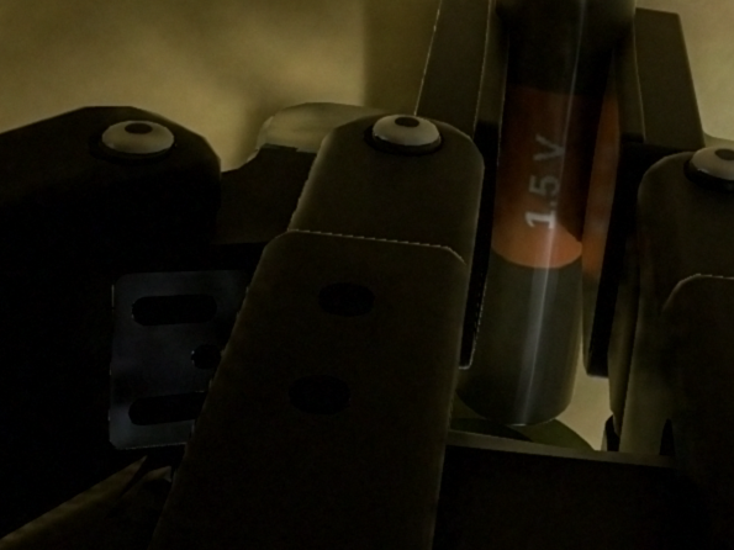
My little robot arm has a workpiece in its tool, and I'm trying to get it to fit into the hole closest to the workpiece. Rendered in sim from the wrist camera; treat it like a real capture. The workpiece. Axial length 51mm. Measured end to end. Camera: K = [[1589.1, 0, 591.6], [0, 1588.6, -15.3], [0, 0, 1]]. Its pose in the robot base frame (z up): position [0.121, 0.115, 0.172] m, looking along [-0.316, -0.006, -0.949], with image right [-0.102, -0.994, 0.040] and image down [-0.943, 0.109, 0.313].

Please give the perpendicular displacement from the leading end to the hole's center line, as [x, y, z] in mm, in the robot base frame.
[0.2, 0.4, 7.7]
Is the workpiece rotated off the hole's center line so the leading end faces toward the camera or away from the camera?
away
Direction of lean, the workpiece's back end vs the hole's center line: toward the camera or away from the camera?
toward
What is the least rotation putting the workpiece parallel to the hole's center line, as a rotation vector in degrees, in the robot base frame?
[3, 6, -9]
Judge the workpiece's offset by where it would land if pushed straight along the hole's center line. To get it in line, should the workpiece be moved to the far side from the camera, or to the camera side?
To the camera side, 8 mm.
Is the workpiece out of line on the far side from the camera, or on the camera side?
On the far side from the camera, 8 mm.
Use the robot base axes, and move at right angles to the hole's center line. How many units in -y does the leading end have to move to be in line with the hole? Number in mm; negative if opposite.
0
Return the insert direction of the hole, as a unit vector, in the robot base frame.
[-0.92, 0.40, 0.00]
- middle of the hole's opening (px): (492, 468)
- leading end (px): (510, 388)
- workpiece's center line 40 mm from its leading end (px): (568, 55)
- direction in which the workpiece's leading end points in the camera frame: [-0.16, 0.90, 0.41]
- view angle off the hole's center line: 56 deg
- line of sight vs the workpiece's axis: 51 deg
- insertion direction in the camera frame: [-0.30, 0.91, 0.29]
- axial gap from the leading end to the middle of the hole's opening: 5 mm
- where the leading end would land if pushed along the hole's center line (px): (497, 425)
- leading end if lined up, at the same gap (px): (505, 429)
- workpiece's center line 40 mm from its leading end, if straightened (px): (627, 48)
